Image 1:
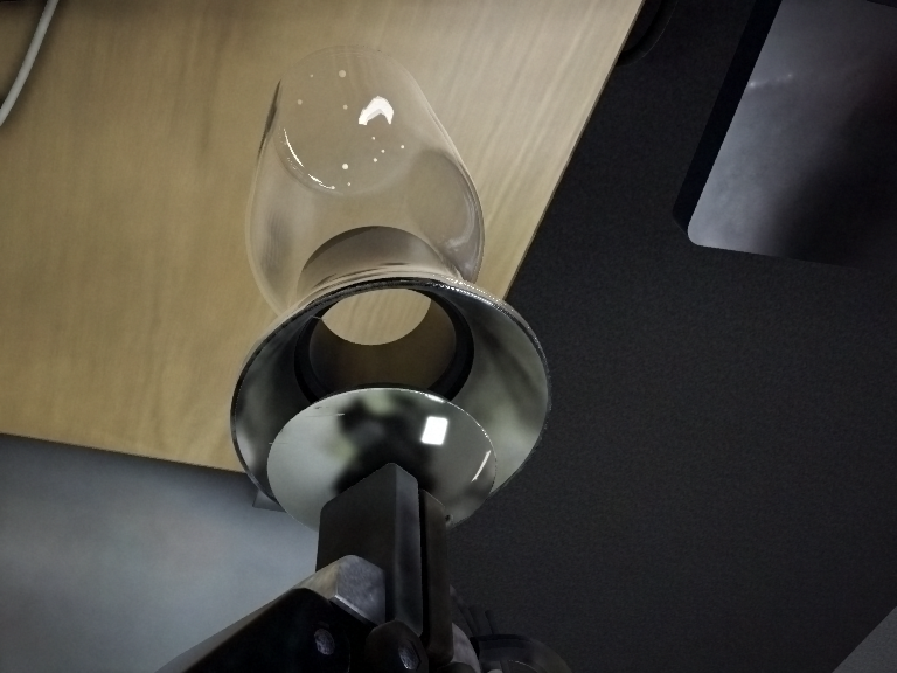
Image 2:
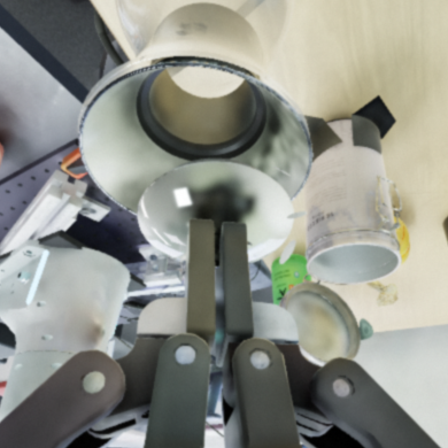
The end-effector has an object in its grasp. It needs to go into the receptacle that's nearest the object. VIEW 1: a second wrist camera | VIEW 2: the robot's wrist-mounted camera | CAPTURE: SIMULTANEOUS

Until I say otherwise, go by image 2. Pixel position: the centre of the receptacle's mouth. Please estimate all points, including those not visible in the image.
(195, 165)

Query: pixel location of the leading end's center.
(216, 207)

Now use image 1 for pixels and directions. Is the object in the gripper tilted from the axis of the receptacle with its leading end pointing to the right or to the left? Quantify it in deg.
6.0° right

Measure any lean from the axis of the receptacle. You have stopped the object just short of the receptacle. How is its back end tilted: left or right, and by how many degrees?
Left, 6.0°

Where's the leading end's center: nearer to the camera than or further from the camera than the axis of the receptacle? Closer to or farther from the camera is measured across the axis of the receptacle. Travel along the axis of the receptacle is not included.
Nearer

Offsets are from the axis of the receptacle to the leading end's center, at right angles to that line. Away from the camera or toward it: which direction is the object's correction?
Away from the camera.

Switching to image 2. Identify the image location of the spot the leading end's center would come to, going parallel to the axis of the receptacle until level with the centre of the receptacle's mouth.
(217, 168)

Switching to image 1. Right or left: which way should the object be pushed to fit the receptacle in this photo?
It should be pushed to the right.

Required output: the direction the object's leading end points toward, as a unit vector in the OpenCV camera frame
[-0.06, -0.61, 0.79]

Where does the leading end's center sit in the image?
(383, 450)

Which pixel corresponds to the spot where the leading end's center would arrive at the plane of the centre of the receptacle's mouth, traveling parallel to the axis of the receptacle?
(377, 403)

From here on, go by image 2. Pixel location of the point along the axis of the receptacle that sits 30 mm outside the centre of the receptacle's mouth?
(190, 235)

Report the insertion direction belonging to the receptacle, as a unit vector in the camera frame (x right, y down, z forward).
[0.01, -0.85, 0.52]

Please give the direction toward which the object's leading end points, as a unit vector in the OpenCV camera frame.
[-0.01, -0.79, 0.62]

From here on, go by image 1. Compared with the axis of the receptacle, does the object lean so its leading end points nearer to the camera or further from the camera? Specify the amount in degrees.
3.8° nearer

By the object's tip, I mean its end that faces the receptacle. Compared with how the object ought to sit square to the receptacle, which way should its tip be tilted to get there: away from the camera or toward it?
Away from the camera

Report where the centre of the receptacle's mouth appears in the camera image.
(397, 421)

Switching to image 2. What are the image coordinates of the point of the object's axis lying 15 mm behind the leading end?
(215, 241)

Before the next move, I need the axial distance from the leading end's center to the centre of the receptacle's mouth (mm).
18

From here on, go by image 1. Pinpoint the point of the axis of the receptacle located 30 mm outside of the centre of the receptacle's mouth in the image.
(411, 506)

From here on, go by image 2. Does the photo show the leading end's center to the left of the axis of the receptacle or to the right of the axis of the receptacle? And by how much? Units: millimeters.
8 mm right

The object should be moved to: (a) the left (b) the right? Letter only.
a
